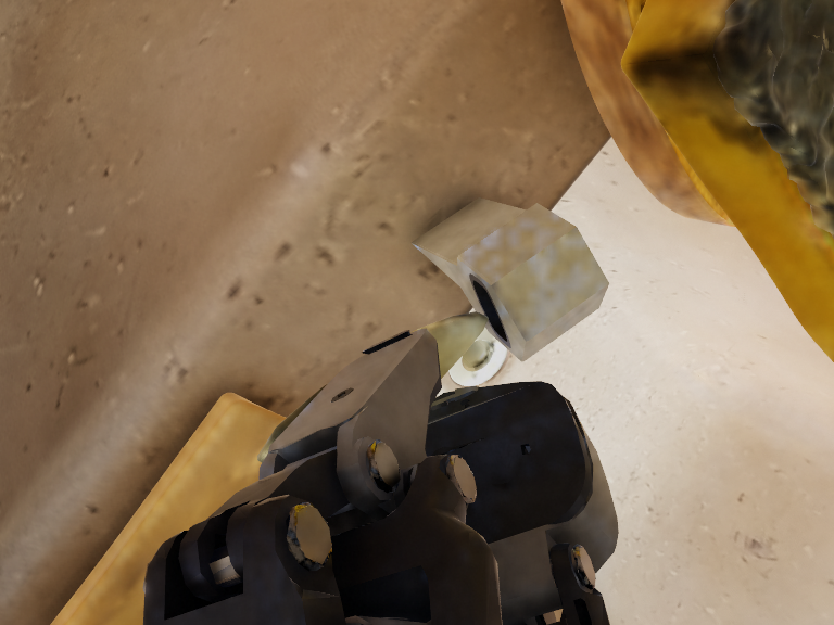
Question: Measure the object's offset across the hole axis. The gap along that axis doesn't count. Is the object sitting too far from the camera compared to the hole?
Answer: No
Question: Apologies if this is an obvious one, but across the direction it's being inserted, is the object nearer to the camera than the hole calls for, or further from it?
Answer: nearer
